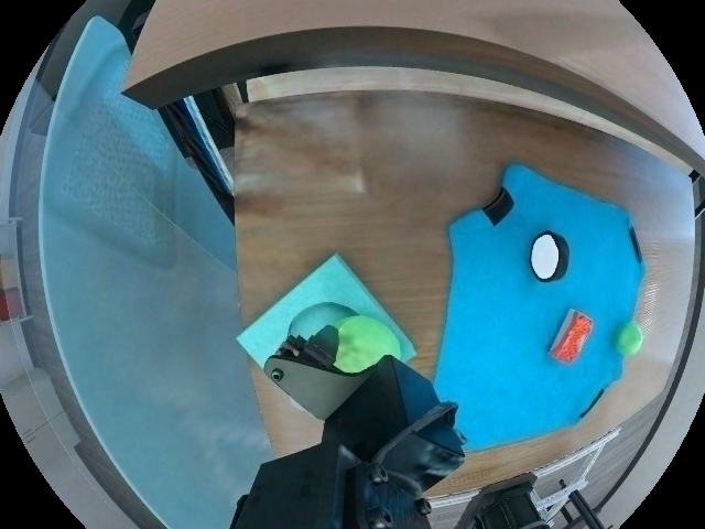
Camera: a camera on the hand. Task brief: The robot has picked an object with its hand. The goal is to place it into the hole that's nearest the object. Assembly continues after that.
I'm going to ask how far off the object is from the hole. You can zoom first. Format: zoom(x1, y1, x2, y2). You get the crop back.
zoom(240, 210, 510, 480)
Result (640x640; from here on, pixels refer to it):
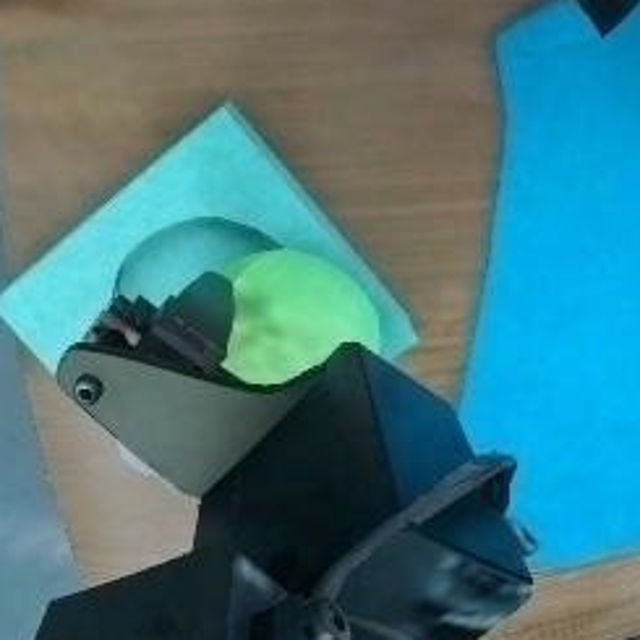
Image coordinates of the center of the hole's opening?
x=210, y=319
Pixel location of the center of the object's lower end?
x=276, y=344
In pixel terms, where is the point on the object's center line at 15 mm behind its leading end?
x=276, y=366
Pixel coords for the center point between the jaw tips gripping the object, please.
x=282, y=362
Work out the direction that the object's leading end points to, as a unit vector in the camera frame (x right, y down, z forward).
[0.02, -0.10, 0.99]
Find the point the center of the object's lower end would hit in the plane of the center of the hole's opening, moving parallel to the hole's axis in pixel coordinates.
x=277, y=340
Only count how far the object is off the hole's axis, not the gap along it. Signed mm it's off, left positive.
-22 mm
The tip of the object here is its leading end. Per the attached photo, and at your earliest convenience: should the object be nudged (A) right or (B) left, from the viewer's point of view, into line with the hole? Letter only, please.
B
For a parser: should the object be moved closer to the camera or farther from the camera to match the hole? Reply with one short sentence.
It should be moved closer to the camera.
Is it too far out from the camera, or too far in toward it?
Too far out from the camera, 4 mm.
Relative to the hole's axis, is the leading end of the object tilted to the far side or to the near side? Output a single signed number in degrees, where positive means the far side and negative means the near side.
1
